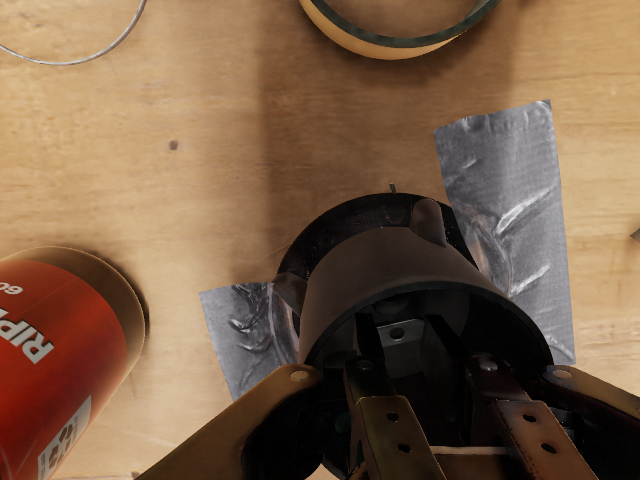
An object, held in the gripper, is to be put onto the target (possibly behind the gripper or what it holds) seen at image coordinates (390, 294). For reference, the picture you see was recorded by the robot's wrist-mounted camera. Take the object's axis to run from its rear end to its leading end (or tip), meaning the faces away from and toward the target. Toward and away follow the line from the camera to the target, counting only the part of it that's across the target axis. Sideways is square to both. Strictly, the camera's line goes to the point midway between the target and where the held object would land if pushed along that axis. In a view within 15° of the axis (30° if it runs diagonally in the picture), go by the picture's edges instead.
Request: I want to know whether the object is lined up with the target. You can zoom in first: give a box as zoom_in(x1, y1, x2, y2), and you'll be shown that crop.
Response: zoom_in(330, 250, 460, 380)
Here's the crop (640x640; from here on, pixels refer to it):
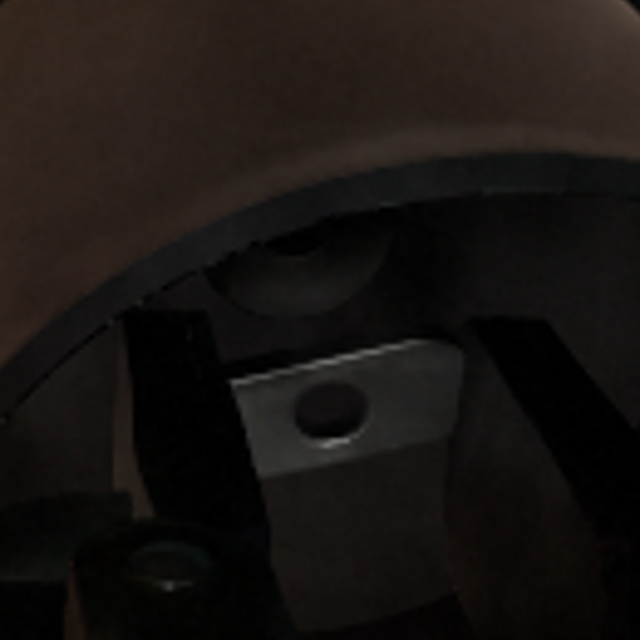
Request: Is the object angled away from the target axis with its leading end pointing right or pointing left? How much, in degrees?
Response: right, 3°
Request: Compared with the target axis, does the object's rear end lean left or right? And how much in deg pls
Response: left, 3°
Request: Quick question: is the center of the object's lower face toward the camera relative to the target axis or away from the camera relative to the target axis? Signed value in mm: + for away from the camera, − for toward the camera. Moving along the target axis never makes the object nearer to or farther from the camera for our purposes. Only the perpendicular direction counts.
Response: 5.2
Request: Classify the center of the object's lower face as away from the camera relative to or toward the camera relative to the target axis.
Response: away
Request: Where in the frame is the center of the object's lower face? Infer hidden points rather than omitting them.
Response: [323, 392]
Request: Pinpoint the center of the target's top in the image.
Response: [296, 219]
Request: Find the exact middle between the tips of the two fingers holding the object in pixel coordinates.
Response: [322, 428]
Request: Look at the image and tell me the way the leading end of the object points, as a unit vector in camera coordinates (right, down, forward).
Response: [0.00, -0.36, 0.93]
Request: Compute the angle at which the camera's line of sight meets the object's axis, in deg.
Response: 35°
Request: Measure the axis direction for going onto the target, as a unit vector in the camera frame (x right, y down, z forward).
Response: [-0.01, -0.26, 0.97]
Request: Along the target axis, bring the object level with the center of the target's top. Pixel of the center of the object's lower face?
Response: [279, 283]
